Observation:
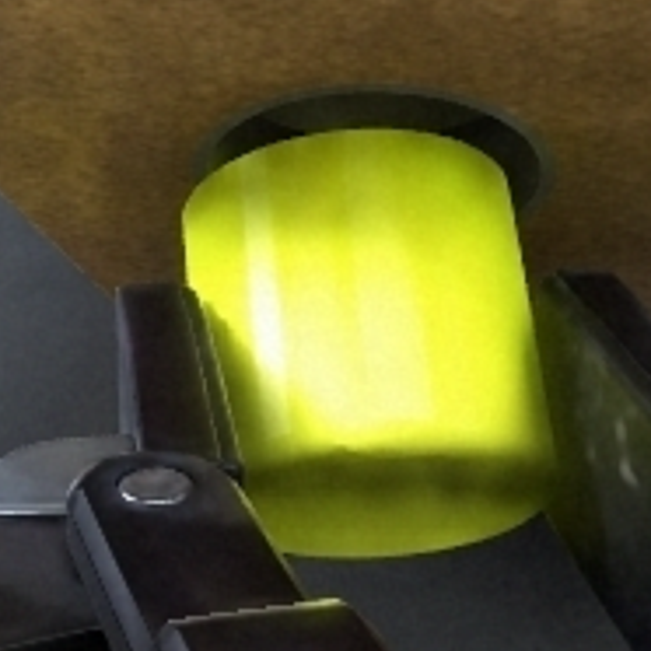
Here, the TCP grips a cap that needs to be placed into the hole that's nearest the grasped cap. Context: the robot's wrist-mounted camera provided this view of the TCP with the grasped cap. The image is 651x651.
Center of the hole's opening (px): (371, 176)
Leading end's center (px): (343, 207)
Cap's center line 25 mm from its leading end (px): (376, 460)
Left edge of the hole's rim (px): (207, 175)
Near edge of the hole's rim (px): (372, 92)
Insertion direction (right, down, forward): [0.10, -0.84, 0.53]
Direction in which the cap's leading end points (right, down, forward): [-0.02, -0.84, 0.54]
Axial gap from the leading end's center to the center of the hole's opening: 4.4 mm
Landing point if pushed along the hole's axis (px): (343, 167)
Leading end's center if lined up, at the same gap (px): (371, 216)
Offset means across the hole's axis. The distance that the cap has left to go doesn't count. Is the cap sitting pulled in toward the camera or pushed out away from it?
Pulled in toward the camera, 1.8 mm.
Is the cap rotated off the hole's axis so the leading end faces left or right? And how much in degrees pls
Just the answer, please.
Left, 6.6 deg
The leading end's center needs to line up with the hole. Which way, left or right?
Right
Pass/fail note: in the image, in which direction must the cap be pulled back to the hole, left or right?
Right
